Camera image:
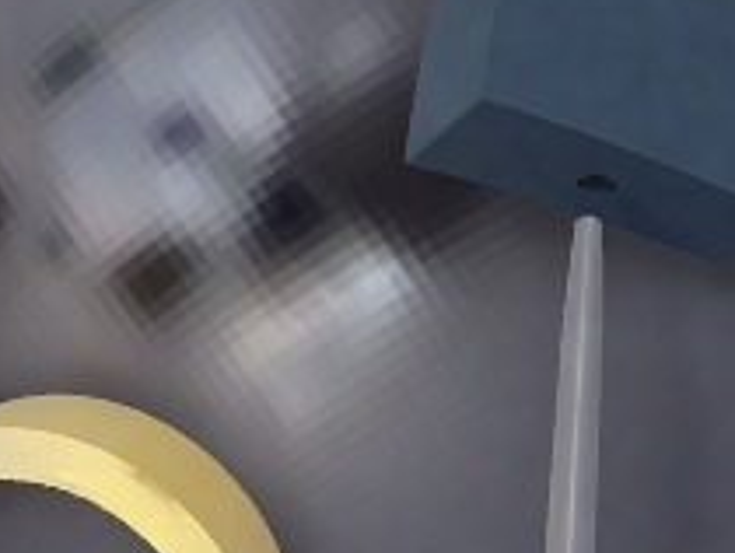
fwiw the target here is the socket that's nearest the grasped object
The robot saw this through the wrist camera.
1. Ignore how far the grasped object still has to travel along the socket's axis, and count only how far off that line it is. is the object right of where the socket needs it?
no
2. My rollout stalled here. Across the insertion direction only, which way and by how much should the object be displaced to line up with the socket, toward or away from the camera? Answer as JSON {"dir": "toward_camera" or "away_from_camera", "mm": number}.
{"dir": "away_from_camera", "mm": 6}
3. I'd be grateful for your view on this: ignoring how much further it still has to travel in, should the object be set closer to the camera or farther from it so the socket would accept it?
farther
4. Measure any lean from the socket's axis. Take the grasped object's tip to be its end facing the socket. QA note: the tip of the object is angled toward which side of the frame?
Left
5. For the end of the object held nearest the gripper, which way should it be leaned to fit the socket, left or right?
left
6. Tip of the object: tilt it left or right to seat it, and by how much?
Right by 2.3°
